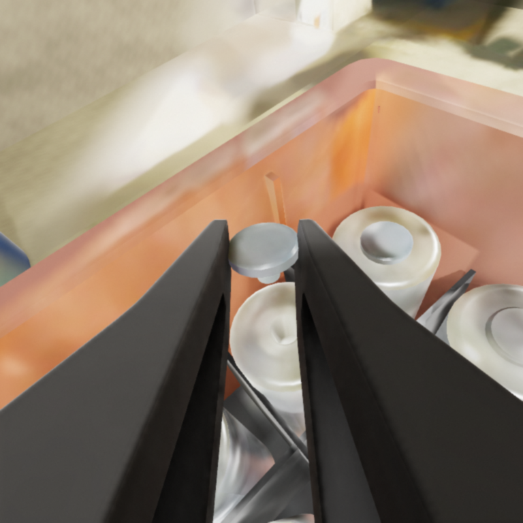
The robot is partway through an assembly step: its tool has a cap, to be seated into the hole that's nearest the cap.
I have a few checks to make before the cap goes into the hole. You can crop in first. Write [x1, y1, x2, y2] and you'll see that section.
[200, 230, 350, 380]
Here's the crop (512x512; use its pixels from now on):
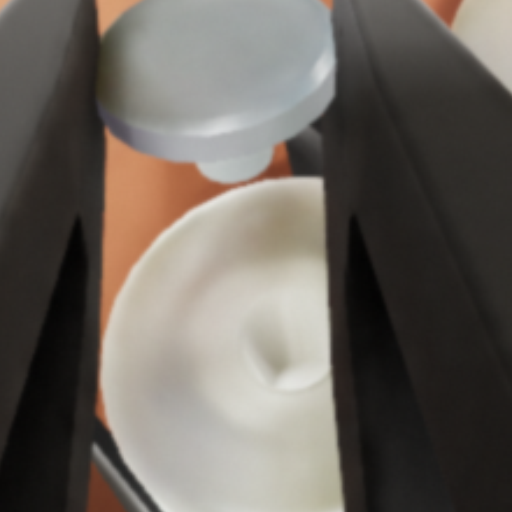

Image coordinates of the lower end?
x=234, y=155

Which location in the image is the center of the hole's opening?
x=289, y=340

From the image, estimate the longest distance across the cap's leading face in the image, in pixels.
80

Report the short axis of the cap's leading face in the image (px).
54

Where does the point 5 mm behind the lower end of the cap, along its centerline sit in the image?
x=223, y=99

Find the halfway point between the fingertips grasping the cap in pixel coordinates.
x=214, y=41

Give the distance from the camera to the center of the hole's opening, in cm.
10.2 cm

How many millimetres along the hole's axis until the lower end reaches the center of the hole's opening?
26.4 mm

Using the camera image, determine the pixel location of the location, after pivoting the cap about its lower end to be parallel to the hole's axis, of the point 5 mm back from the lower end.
x=223, y=113

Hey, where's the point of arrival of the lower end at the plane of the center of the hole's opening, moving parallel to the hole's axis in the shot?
x=280, y=323

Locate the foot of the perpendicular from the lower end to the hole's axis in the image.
x=245, y=175

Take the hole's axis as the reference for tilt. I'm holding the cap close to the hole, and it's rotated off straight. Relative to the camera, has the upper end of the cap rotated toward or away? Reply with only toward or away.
away

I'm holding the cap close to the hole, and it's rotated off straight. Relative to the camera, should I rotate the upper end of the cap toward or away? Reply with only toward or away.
toward

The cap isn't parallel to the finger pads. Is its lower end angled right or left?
Right
